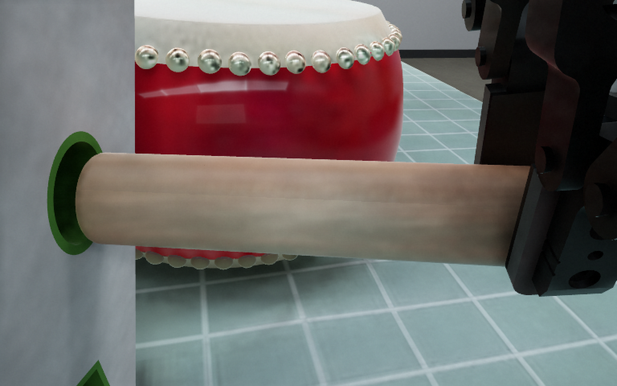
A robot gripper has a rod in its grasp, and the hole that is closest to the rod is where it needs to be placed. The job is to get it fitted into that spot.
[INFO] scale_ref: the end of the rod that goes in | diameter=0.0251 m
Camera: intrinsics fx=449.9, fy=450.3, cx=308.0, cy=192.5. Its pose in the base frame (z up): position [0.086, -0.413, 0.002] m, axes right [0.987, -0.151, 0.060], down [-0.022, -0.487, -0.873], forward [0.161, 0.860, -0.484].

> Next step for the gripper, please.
Shift the rod 1.0 mm toward the top of the picture and 3.6 mm toward the viewer. Then slide it straight in.

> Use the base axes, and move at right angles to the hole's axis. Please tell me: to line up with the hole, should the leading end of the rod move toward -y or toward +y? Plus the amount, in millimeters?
-y, 2.6 mm

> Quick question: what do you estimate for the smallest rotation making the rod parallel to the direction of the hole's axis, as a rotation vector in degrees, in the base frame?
[0, 1, 0]

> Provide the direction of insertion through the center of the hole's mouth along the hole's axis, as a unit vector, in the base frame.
[-0.99, 0.16, 0.00]

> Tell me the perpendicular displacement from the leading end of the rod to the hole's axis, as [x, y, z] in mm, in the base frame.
[-0.4, -2.6, 2.8]
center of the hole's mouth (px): (81, 193)
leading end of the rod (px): (93, 197)
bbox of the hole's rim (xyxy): [53, 141, 104, 244]
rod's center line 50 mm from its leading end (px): (276, 205)
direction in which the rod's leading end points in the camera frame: [-1.00, -0.04, -0.01]
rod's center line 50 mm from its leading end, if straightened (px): (276, 208)
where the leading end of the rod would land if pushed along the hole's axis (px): (87, 197)
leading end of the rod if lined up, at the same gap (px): (87, 193)
